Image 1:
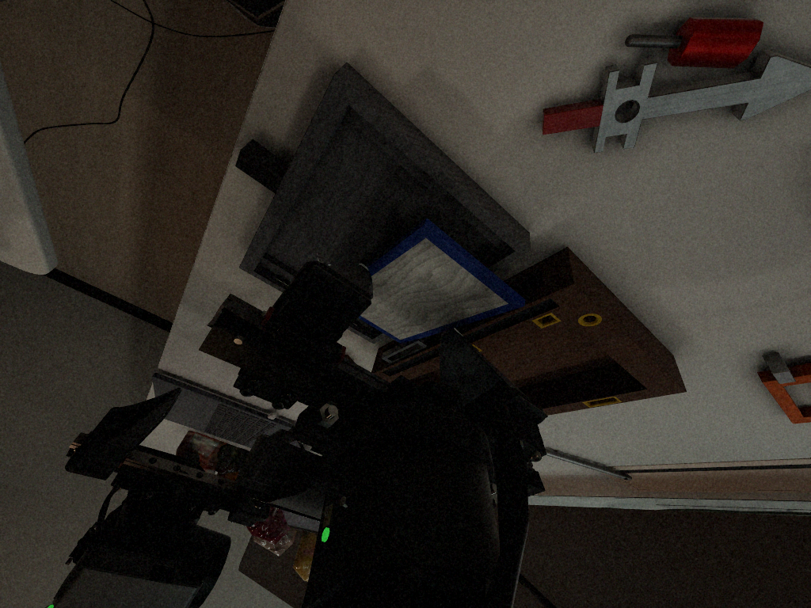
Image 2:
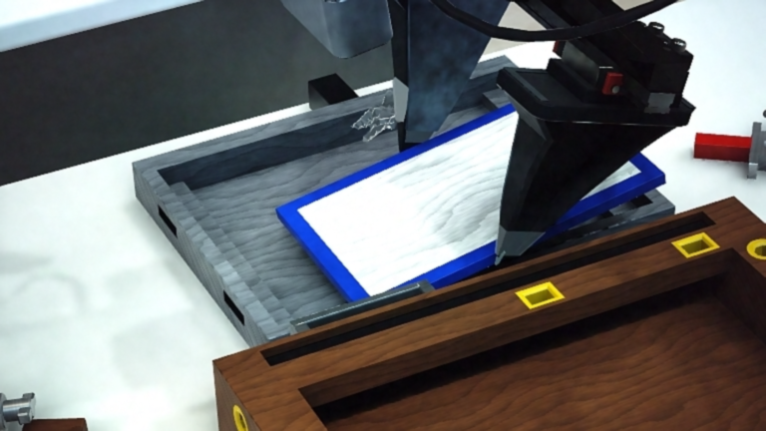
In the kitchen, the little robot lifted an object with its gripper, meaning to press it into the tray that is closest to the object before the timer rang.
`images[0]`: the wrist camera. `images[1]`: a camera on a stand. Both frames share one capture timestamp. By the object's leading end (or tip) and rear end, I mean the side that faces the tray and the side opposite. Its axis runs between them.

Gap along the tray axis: 10.3 mm
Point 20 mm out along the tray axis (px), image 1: [355, 285]
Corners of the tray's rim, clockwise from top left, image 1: [348, 103], [516, 251], [372, 339], [252, 271]
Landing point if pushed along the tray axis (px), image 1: [414, 284]
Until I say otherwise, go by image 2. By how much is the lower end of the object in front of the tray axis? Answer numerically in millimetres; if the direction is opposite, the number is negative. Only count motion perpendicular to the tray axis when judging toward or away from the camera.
26.0
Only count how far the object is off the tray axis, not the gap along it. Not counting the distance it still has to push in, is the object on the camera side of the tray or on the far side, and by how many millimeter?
On the camera side, 26.0 mm.
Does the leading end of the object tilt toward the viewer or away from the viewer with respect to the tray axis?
Away
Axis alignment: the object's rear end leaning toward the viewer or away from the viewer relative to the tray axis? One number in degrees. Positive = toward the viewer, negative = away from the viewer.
4
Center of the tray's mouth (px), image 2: [400, 186]
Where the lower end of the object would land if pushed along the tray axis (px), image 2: [469, 225]
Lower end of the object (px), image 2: [469, 201]
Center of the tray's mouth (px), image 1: [364, 262]
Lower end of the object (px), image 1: [411, 296]
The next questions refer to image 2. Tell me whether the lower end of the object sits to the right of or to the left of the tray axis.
Right
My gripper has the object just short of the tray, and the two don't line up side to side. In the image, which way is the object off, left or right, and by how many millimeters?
Right, 24.4 mm
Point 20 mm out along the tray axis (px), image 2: [399, 139]
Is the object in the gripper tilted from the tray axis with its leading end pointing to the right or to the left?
Right
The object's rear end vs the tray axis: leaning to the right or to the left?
Left
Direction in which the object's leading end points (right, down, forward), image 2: [0.17, 0.77, 0.61]
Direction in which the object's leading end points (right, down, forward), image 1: [0.30, -0.81, 0.50]
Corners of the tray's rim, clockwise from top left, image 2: [155, 170], [504, 68], [655, 202], [277, 326]
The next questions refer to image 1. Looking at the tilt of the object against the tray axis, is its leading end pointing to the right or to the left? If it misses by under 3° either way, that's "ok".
Right
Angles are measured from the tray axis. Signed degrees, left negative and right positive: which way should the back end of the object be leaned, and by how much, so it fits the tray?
+4°
